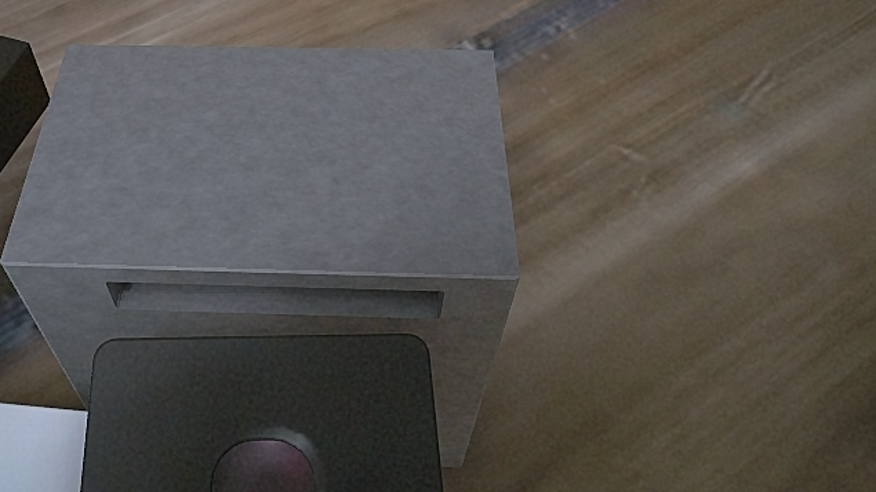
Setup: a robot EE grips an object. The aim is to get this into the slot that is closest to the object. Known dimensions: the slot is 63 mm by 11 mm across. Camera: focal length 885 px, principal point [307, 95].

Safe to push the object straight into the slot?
Not yet. Tilt the object's tail end 5° left and 9° towards the camera, pivoting on its leading end. Roll it 4° counterclockwise, as seen from its tail end. Move the object 2 mm right and 3 mm towards the camera. Then push it straight in.
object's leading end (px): [262, 341]
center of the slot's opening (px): [274, 300]
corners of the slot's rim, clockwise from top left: [104, 281], [444, 291], [439, 319], [116, 309]
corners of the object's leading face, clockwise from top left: [99, 337], [423, 332], [416, 345], [106, 351]
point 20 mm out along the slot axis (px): [266, 404]
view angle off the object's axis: 74°
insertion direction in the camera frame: [0.05, -0.76, 0.65]
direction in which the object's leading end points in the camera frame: [-0.03, -0.85, 0.52]
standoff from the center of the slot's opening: 7 mm
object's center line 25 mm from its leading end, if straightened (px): [250, 481]
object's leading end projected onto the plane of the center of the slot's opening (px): [265, 308]
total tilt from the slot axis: 10°
